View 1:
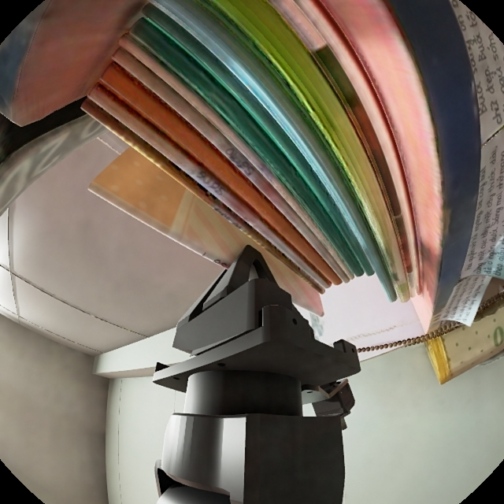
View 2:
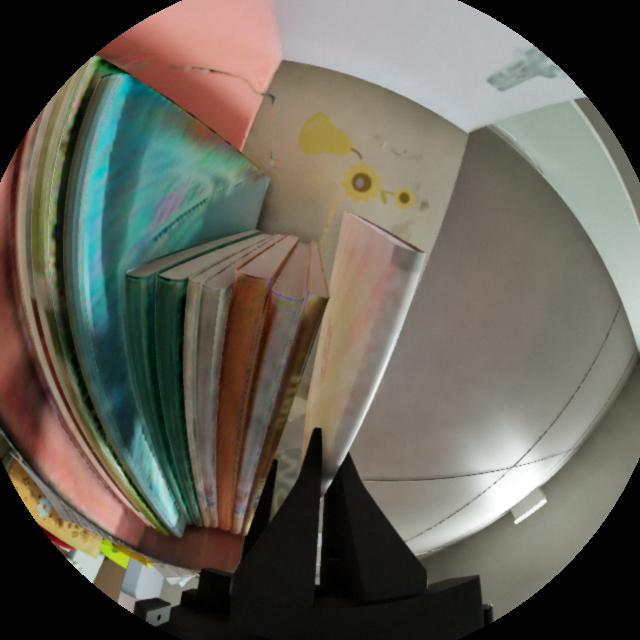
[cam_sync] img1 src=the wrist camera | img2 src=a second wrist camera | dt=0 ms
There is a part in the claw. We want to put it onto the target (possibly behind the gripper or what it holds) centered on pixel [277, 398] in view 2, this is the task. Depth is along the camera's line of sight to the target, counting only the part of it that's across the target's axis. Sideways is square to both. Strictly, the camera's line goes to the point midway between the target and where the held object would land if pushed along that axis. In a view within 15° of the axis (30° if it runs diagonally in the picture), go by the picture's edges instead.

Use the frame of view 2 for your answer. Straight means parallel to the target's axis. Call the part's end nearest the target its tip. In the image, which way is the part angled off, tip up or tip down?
Tip down

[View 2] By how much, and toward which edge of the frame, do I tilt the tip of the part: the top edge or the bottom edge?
4° toward the top edge

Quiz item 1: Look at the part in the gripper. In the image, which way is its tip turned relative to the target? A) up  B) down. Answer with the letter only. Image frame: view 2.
B

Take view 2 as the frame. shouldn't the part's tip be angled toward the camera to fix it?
yes

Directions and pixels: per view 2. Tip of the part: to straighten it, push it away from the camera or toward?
Toward

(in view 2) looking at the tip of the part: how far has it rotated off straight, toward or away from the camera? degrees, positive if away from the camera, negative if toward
+8°

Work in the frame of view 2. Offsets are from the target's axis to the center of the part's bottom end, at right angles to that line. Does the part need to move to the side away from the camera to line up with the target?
Yes

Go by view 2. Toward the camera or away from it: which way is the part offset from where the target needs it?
Toward

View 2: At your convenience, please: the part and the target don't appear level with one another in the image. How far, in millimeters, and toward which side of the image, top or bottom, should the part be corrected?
Toward the bottom, 18.3 mm

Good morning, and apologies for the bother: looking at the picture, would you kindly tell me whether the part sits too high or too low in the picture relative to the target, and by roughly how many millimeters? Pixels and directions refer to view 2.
Too high, by 18.3 mm
